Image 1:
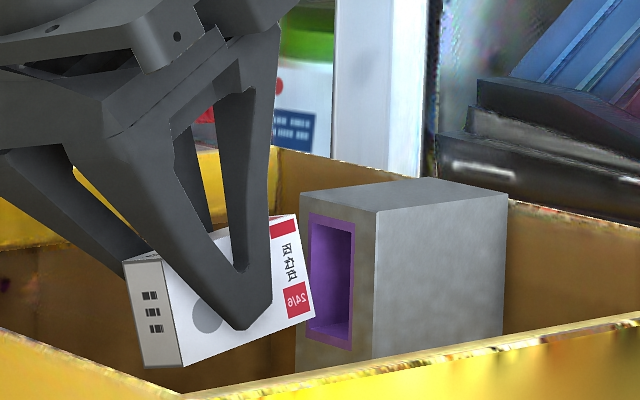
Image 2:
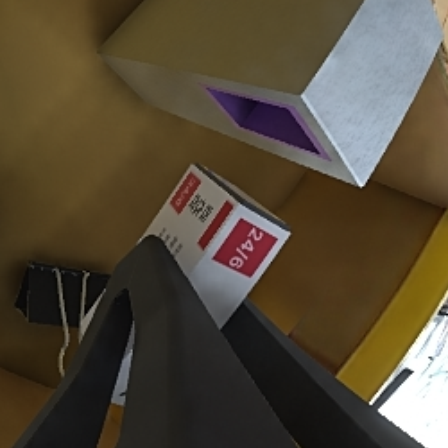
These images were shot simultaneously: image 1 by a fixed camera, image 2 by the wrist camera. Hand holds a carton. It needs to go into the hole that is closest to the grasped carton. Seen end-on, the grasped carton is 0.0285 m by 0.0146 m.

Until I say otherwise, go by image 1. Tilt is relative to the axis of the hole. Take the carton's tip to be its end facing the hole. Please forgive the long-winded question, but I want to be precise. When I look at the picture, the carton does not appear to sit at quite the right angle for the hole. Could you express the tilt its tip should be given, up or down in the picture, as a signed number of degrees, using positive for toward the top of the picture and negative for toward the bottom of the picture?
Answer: -7°

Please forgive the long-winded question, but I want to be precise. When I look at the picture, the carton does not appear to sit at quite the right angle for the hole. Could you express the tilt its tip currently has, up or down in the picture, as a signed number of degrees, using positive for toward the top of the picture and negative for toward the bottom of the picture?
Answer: +7°

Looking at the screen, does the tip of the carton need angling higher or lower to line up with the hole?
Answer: Lower

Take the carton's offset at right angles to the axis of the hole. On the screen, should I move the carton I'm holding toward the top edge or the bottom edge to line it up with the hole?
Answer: bottom

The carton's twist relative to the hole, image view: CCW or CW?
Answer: CCW

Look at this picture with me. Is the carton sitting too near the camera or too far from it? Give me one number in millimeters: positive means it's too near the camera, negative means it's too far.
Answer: +4.2 mm

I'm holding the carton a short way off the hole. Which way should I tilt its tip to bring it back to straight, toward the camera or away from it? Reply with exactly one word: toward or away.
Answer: toward

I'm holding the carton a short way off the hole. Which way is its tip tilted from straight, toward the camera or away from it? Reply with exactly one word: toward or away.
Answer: away
